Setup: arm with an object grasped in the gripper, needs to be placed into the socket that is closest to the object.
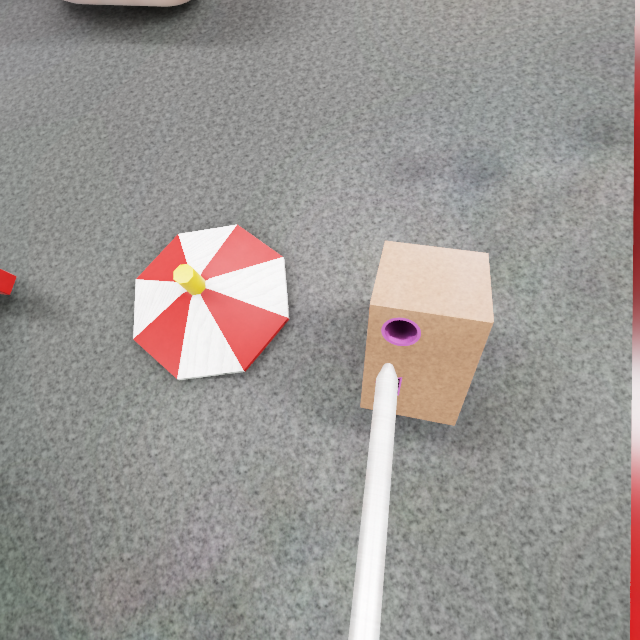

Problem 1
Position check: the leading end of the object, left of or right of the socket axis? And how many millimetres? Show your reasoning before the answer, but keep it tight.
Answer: Leading end at (388, 365), socket at (400, 332)
Gap along the axis ≈ 13.0 mm
Pushed straight in, it lands at (392, 343)
Its miss has a component of 7.0 px left
Scale that way ≈ 2.32 px/mm
Offset = 7.0 / 2.32 = 3.0 mm
=> left, 3.0 mm
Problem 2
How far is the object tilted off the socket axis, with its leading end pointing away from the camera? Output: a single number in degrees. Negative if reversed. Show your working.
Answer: If it were straight, the object would be seen about 49° from end-on
It's seen about 60° from end-on
Its rear end leans 60 - 49 = 11° farther from the camera, so its leading end points closer to the camera
=> -11
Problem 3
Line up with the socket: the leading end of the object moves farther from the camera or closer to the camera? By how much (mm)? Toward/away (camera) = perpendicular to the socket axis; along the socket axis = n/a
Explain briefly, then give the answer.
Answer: Leading end at (388, 365), socket at (400, 332)
Gap along the axis ≈ 13.0 mm
Pushed straight in, it lands at (392, 343)
Its miss has a component of 12.6 px farther from the camera
Scale that way ≈ 1.62 px/mm
Offset = 12.6 / 1.62 = 7.8 mm
=> closer, 7.8 mm
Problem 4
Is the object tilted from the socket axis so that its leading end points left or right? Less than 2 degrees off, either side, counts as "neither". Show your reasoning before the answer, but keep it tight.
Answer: Leading end at (388, 365)
50 mm back along its center line: (377, 486)
If it were straight, that would be at (370, 474)
The difference has a component of 8.8 px right
At about 2.93 px/mm, that's 8.8 / 2.93 = 3.0 mm
Its rear end leans asin(3.0 / 50) = 3° that way, so its leading end points left
=> left
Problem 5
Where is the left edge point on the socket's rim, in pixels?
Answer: (384, 329)
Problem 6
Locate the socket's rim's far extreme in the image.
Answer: (399, 343)
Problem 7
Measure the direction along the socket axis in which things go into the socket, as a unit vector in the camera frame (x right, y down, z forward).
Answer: [0.24, -0.67, 0.71]
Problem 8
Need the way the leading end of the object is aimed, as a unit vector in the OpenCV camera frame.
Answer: [0.17, -0.80, 0.57]
